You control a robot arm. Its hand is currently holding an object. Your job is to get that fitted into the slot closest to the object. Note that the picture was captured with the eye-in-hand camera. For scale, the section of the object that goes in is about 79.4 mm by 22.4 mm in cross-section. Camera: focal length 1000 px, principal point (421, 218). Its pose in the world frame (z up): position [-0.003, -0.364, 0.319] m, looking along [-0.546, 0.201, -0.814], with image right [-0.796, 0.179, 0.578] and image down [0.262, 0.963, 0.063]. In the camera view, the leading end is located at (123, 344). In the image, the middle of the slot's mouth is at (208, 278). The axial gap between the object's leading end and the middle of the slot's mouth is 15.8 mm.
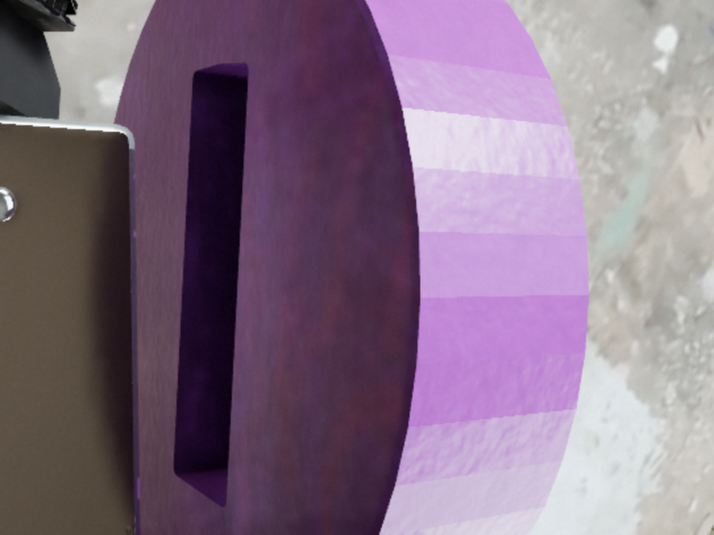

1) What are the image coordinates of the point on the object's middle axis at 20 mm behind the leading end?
(12, 351)

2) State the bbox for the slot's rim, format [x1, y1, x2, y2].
[173, 59, 249, 510]

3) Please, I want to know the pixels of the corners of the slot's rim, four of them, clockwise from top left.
(193, 68), (249, 59), (226, 510), (173, 473)

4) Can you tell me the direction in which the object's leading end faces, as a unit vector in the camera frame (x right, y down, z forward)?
[0.78, 0.02, 0.63]

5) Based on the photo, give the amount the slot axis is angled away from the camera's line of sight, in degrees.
66°

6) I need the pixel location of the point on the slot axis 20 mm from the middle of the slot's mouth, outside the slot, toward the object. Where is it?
(105, 279)

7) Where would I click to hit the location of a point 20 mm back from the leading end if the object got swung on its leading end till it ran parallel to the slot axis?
(10, 349)

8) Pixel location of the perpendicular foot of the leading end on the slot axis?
(128, 278)

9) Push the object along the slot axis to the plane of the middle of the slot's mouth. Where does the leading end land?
(203, 340)

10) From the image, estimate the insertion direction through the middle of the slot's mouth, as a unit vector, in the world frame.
[-0.96, 0.29, 0.00]

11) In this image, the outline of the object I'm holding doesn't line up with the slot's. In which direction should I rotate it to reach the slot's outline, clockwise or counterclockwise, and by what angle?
Clockwise, 8°.

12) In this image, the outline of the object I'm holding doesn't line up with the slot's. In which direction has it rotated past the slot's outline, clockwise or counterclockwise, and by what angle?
Counterclockwise, 8°.

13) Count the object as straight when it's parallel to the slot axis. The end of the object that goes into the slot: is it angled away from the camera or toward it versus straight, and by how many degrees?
Away from the camera, 3°

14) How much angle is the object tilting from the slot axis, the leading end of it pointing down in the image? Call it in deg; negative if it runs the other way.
-1

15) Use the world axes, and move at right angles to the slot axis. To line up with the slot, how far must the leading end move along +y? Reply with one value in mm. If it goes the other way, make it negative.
-11.8

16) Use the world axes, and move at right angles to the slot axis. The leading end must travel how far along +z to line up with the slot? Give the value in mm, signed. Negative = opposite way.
0.9

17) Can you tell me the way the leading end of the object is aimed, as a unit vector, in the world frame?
[-0.96, 0.28, -0.06]

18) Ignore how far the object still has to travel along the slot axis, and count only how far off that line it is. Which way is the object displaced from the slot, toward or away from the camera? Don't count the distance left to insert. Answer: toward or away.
away
